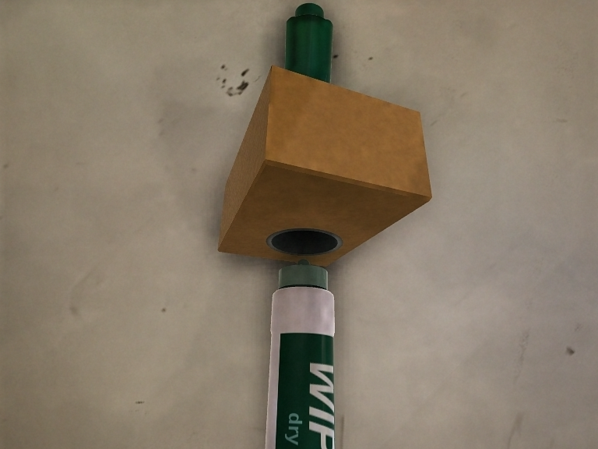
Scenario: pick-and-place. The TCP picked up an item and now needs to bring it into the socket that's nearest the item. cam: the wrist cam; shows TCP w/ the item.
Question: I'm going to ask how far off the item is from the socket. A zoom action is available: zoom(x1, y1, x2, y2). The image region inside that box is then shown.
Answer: zoom(150, 179, 420, 449)
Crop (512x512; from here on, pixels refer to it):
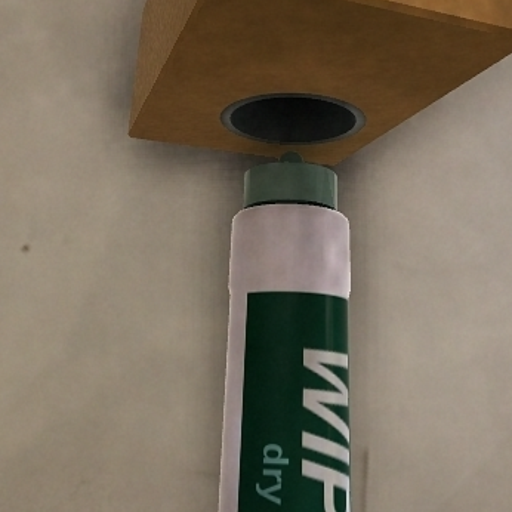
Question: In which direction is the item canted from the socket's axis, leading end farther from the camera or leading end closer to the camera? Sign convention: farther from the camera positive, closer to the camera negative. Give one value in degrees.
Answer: 1.3
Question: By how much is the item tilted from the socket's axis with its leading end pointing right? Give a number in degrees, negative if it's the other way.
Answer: 0.0
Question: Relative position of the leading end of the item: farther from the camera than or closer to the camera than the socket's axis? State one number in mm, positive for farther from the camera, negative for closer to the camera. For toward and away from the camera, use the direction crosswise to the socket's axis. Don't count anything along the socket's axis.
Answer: 9.3
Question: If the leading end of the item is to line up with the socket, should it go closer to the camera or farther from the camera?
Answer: closer
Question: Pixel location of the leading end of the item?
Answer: (291, 151)
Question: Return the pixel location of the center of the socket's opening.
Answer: (292, 121)
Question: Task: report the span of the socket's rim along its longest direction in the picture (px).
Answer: 126
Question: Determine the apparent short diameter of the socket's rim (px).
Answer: 45
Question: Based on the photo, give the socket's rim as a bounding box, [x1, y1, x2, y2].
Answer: [229, 97, 356, 142]
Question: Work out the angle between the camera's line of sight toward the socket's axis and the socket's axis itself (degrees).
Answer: 69.3
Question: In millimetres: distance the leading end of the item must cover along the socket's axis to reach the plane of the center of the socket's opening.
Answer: 1.3 mm
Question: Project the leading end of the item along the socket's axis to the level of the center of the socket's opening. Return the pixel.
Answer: (291, 143)
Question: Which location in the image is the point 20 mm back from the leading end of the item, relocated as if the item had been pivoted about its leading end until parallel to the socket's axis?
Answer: (288, 289)
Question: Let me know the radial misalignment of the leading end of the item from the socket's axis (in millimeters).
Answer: 9.4
